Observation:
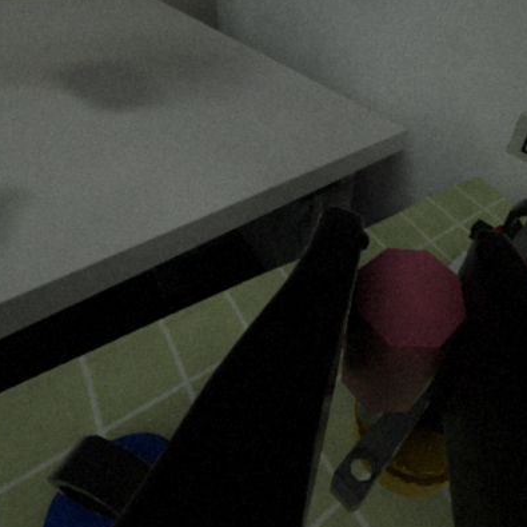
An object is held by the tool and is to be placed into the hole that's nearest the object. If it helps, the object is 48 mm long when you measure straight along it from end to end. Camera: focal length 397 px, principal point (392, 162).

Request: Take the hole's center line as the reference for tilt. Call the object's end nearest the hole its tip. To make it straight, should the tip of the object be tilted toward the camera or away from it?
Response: The tip should be tilted 4° toward the camera.
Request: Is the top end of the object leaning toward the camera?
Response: Yes
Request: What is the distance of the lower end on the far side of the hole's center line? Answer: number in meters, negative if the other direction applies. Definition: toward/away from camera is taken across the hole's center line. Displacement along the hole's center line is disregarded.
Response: -0.0020
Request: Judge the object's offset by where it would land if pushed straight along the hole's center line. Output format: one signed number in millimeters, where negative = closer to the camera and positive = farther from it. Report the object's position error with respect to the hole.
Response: -2.0
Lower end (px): (366, 418)
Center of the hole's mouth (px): (363, 464)
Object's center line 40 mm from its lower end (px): (400, 321)
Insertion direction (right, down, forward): [-0.17, 0.81, 0.56]
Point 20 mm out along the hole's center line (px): (374, 430)
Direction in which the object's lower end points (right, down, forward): [-0.17, 0.76, 0.63]
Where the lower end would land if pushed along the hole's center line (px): (351, 468)
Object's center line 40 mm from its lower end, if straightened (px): (401, 303)
